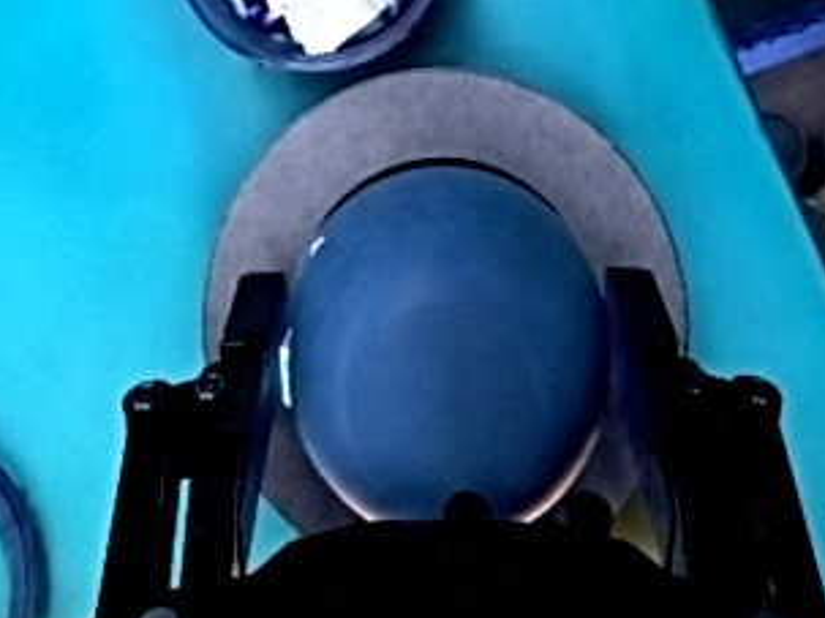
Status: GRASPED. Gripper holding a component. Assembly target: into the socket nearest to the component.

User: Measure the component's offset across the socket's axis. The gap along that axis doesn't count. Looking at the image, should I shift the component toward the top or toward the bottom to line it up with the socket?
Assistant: Shift it toward the bottom of the image.

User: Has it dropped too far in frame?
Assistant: No

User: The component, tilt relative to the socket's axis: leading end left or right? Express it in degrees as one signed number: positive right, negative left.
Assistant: -1

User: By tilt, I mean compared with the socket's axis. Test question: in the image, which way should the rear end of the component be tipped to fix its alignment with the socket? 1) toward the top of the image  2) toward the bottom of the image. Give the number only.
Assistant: 1

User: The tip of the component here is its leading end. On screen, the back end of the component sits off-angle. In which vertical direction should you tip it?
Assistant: Up

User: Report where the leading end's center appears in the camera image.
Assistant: (444, 329)

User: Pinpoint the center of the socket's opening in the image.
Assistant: (443, 315)

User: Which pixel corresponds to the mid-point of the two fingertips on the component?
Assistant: (444, 301)

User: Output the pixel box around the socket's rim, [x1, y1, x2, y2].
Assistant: [291, 158, 597, 482]

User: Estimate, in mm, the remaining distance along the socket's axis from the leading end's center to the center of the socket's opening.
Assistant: Hard to tell when looking along the axis: about 1 to 22 mm. A side view would help.

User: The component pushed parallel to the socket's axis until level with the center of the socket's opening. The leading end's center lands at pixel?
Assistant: (444, 310)

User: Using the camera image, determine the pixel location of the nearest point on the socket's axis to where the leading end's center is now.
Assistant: (444, 335)

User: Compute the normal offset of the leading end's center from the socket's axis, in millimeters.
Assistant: 1.1 mm
